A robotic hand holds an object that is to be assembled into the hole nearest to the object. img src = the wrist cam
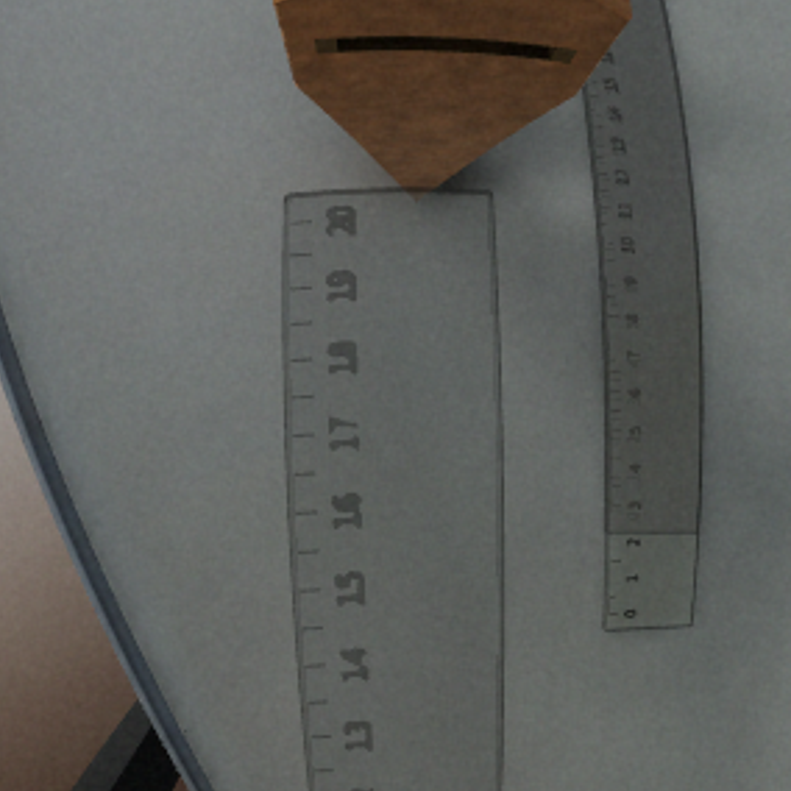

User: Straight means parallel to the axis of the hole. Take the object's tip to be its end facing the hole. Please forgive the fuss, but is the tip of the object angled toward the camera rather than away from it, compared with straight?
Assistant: No
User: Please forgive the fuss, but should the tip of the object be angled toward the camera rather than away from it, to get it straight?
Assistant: Yes
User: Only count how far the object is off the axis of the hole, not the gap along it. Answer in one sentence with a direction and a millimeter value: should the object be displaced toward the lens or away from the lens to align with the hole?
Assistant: It should be displaced 1.6 mm toward the lens.
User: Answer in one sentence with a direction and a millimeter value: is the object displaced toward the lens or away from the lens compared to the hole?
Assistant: It is displaced 1.6 mm away from the lens.
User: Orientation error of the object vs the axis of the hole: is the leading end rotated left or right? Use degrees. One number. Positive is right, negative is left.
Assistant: -1
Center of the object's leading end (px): (388, 190)
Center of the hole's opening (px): (446, 44)
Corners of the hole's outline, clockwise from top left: (336, 38), (556, 48), (550, 59), (337, 51)
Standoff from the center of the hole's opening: 24.4 mm
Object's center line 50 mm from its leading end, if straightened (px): (395, 541)
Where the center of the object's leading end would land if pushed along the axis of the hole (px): (387, 51)
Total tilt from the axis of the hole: 8°
